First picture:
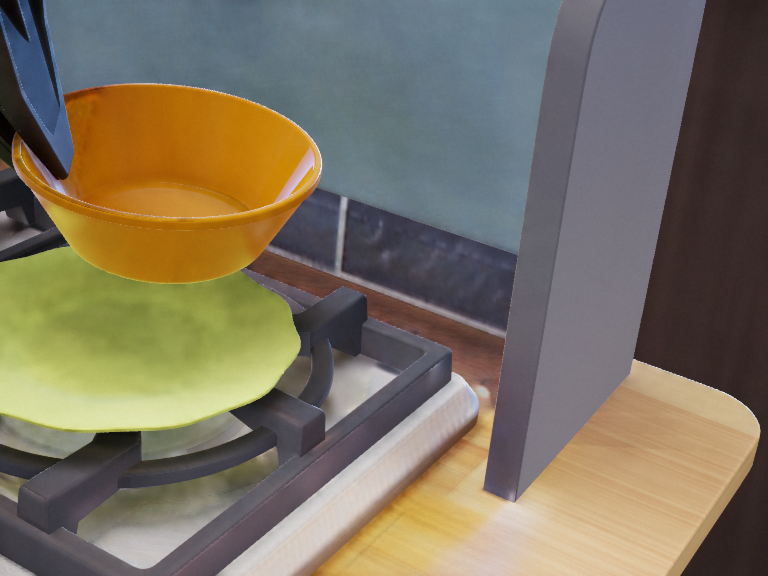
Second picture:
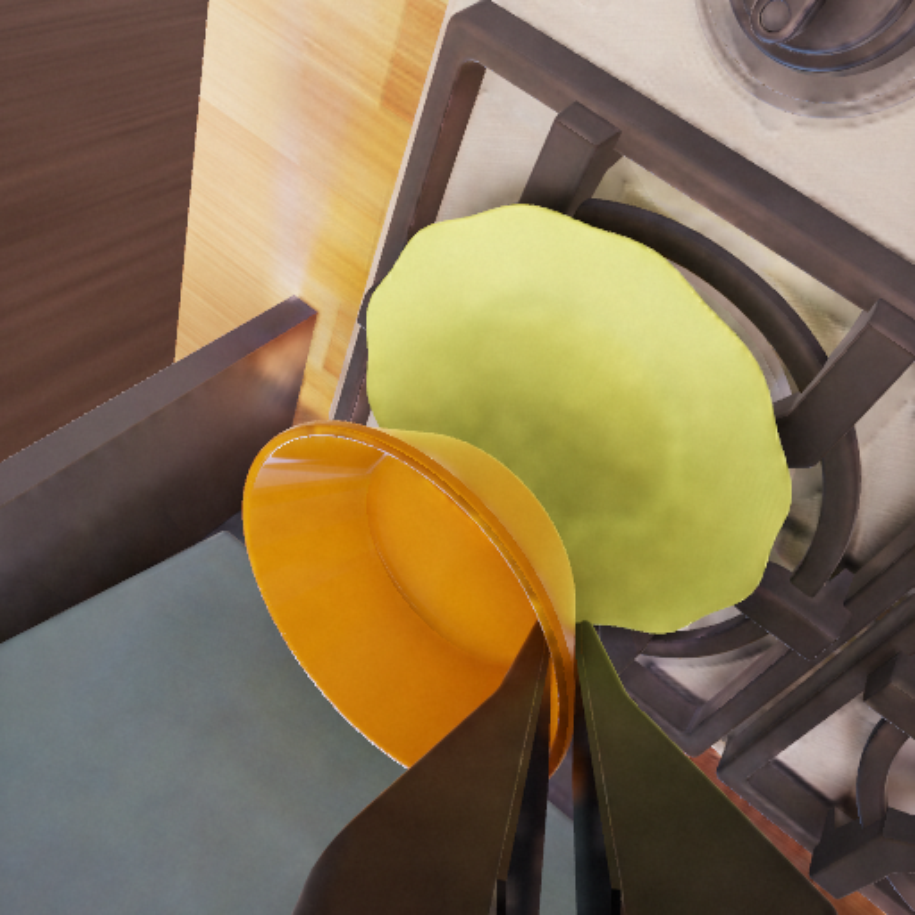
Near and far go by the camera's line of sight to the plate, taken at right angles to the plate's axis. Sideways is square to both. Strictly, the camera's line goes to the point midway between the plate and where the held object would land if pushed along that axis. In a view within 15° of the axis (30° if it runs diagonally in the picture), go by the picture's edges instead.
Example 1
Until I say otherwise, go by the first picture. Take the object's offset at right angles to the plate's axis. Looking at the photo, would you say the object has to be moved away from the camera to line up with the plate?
No

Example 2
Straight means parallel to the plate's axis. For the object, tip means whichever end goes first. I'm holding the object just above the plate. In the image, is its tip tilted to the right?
No

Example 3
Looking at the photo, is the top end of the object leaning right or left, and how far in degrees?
Right, 2°

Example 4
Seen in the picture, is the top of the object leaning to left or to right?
right

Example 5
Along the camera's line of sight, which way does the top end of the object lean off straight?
Toward the camera

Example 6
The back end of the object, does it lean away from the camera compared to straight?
No

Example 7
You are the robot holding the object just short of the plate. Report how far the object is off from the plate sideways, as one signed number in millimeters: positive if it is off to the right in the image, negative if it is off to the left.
+10.2 mm

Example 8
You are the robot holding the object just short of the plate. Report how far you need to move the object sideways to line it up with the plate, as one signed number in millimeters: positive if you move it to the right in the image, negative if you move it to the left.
-10.2 mm

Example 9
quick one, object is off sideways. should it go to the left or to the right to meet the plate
to the left
